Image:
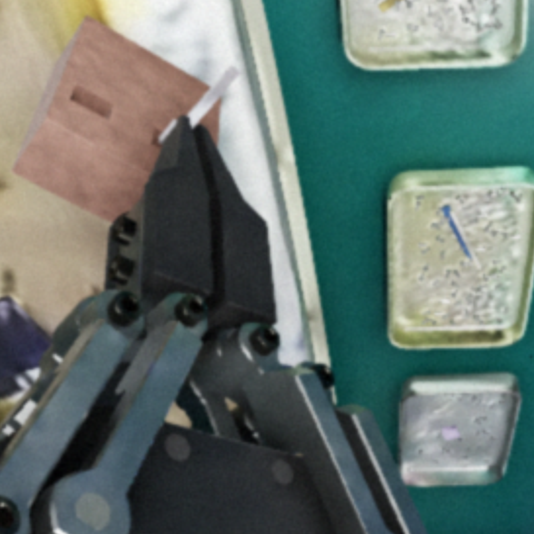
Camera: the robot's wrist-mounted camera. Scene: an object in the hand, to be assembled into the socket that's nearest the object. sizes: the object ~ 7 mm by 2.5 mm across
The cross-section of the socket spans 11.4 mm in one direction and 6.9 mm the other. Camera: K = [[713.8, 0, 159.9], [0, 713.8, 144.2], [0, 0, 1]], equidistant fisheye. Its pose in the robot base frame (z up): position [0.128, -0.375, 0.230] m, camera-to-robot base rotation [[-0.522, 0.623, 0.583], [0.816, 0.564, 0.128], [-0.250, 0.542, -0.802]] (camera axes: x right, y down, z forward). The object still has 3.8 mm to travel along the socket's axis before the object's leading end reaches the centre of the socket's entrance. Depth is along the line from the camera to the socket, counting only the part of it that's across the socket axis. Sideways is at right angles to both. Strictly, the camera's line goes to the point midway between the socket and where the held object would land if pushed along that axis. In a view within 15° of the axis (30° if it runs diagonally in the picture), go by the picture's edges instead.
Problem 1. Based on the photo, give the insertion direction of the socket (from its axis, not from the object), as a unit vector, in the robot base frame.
[1.00, 0.00, 0.00]
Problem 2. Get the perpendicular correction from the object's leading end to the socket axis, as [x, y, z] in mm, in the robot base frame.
[0.0, 1.0, -5.3]
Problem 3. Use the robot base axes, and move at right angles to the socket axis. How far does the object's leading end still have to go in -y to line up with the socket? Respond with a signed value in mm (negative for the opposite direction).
-1.0
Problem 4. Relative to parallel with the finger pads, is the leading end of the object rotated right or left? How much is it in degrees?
1.3° left
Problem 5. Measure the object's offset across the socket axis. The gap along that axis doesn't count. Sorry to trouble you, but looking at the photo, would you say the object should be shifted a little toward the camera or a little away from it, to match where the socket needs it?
away
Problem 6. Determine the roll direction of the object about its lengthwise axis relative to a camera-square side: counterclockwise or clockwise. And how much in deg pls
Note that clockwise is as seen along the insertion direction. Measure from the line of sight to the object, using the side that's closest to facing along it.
Can't tell exactly from this view: probably between 19.0° counterclockwise and 49.0° counterclockwise. I'd look again from closer, or from another side.
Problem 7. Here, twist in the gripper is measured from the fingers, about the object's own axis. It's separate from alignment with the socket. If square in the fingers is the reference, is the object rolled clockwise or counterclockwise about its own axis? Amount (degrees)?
Unclear from this view: probably between 7.0° clockwise and 23.0° counterclockwise. I'd look again from closer, or from another side.
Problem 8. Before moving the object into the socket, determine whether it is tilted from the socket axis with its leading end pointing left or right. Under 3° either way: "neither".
neither
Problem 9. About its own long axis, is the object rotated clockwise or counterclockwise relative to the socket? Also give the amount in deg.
Unclear from this view: somewhere between 3.0° clockwise and 28.0° counterclockwise. I'd look again from closer, or from another side.
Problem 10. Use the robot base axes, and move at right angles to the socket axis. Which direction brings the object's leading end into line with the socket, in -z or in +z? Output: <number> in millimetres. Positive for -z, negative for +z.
+5.3
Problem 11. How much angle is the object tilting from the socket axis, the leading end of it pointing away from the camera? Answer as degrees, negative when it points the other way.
-1.6
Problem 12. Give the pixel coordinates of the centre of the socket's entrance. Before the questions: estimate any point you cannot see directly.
[171, 145]
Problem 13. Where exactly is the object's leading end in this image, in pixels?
[171, 145]
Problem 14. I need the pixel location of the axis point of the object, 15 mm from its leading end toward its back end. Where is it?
[204, 106]
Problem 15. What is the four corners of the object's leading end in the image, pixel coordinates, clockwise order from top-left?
[159, 136], [182, 147], [182, 154], [159, 143]
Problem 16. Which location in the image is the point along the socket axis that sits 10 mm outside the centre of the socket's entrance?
[191, 121]
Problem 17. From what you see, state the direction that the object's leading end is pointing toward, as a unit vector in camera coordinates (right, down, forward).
[-0.54, 0.63, 0.56]
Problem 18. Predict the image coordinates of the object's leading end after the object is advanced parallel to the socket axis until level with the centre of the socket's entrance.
[163, 154]
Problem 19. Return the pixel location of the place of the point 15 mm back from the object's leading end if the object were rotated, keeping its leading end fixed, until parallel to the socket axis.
[203, 107]
